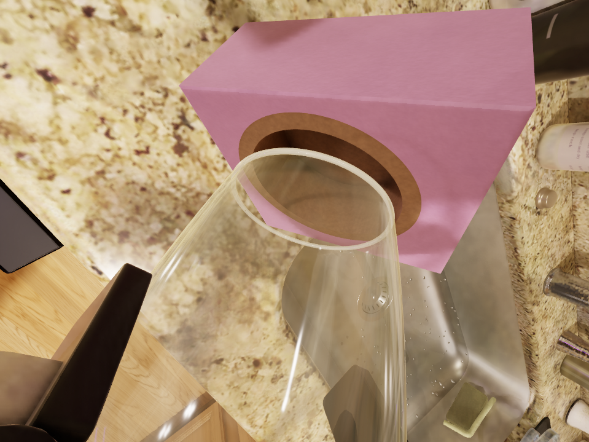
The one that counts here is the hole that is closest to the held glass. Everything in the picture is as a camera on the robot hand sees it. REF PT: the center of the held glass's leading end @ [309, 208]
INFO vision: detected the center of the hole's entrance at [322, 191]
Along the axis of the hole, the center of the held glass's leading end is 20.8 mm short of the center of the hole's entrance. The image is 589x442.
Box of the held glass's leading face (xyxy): [231, 146, 394, 247]
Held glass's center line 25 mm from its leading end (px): [293, 263]
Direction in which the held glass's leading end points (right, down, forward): [0.25, -0.81, 0.54]
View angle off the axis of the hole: 57.7 degrees
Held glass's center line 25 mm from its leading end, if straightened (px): [284, 261]
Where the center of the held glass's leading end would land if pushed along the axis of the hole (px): [326, 172]

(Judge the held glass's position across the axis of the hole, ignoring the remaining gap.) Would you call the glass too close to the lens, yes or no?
Yes

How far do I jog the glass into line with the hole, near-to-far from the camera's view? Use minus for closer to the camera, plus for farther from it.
+16.8 mm

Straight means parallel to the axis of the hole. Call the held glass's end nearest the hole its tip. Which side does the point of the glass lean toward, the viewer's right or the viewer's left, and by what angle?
The viewer's left, 6.9°

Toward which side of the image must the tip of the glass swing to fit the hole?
Right

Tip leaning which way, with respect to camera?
Away from the camera.

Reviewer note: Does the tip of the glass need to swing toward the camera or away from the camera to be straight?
The tip needs to swing 4.2° toward the camera.
